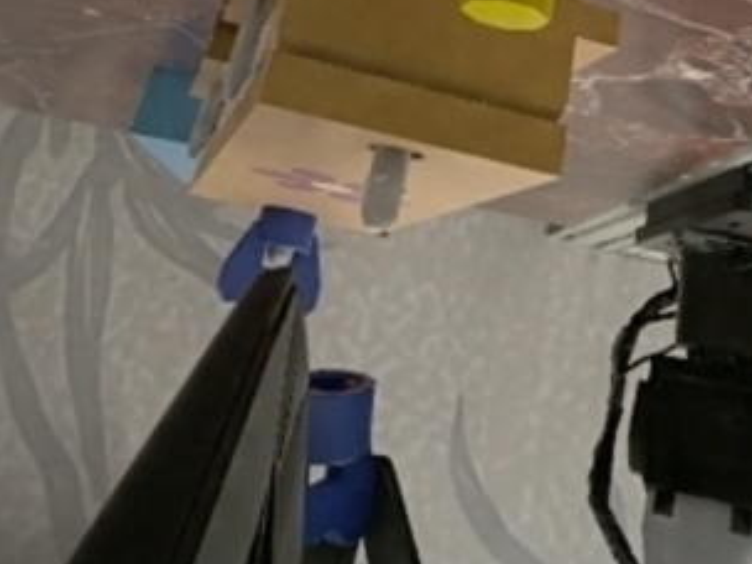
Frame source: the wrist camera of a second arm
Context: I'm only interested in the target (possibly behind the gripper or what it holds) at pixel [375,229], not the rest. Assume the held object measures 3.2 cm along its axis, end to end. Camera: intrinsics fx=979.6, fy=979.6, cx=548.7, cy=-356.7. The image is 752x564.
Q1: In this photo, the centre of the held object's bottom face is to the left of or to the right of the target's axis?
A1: Left

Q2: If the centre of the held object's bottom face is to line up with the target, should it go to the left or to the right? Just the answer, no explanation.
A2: Right

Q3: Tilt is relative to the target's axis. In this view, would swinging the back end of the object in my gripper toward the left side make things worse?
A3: No

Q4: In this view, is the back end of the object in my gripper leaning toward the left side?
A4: No

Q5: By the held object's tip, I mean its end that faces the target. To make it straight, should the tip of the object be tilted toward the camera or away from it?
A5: The tip should be tilted 13° away from the camera.

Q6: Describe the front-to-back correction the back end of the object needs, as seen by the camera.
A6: Leaning toward the camera

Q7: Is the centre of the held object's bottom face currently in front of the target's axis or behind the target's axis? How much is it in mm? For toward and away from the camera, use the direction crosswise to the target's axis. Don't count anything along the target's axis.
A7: Hard to tell from this view: probably between 2.0 mm in front and 19.0 mm behind. I'd look again from closer, or from another side.
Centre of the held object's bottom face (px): [328, 380]
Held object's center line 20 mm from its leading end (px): [316, 493]
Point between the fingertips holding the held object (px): [302, 485]
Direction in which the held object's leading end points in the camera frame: [0.04, -0.91, 0.41]
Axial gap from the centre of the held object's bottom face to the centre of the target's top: 29.8 mm
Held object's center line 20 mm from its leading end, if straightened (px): [300, 497]
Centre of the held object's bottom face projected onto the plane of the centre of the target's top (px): [363, 228]
